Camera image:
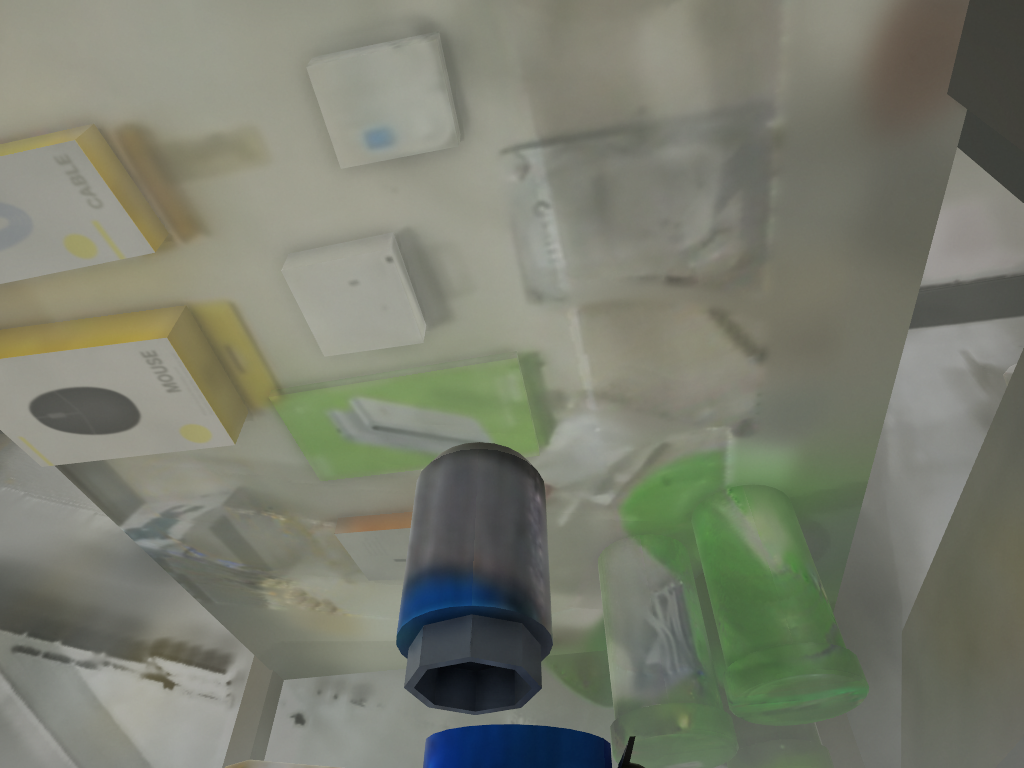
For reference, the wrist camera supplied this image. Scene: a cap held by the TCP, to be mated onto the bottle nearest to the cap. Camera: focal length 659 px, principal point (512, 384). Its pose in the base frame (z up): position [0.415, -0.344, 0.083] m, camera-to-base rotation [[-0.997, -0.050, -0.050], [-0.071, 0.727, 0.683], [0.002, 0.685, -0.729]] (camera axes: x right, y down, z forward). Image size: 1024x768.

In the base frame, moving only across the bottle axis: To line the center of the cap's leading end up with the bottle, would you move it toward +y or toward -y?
+y
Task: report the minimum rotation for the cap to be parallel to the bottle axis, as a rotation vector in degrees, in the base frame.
[7, -1, 0]
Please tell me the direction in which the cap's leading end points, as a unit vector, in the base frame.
[-0.02, -0.13, -0.99]
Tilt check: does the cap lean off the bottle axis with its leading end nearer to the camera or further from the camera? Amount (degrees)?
nearer, 7.3°
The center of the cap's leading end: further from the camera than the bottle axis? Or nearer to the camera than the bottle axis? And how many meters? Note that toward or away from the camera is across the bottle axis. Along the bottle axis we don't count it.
nearer, 0.0021 m
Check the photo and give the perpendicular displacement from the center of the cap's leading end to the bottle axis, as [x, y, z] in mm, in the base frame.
[6.6, 2.4, 0.0]
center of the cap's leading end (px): (517, 746)
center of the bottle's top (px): (472, 688)
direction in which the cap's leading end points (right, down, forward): [0.02, -0.77, 0.64]
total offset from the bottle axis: 0.0070 m
